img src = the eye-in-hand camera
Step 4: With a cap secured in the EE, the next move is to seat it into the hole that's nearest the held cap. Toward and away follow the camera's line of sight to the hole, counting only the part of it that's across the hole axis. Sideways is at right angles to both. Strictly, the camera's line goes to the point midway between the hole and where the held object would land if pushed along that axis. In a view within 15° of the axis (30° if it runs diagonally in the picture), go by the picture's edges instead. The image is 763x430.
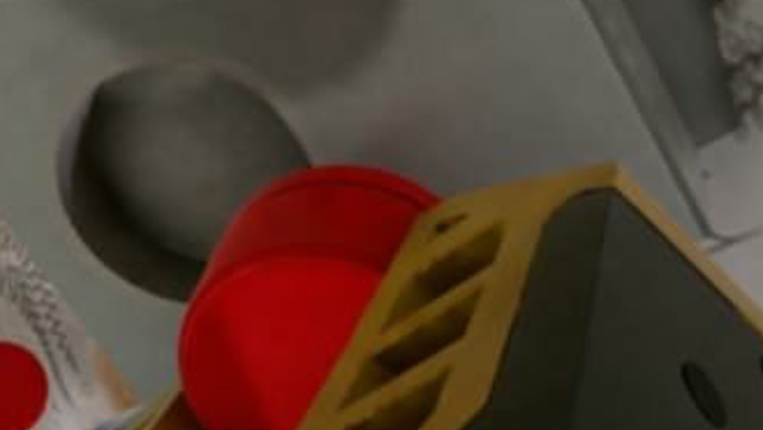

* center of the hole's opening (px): (187, 190)
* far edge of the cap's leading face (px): (304, 384)
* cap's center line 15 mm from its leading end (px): (328, 372)
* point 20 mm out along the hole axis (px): (130, 282)
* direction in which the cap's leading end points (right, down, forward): [0.15, -0.45, 0.88]
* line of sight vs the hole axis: 33°
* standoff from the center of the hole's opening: 12.6 mm
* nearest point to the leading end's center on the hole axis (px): (153, 245)
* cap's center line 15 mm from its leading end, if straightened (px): (329, 372)
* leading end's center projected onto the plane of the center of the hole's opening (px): (372, 228)

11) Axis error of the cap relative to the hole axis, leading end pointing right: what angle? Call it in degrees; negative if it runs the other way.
0
